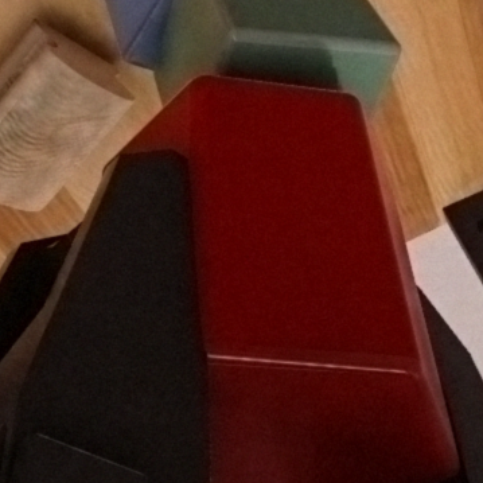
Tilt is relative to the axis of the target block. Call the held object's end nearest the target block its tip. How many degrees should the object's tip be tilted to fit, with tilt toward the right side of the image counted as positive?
-12°
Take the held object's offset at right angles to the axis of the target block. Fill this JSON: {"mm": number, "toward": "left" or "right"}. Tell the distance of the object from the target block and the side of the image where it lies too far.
{"mm": 9.1, "toward": "left"}
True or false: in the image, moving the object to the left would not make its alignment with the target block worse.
False
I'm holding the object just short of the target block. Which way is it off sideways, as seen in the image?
Left.
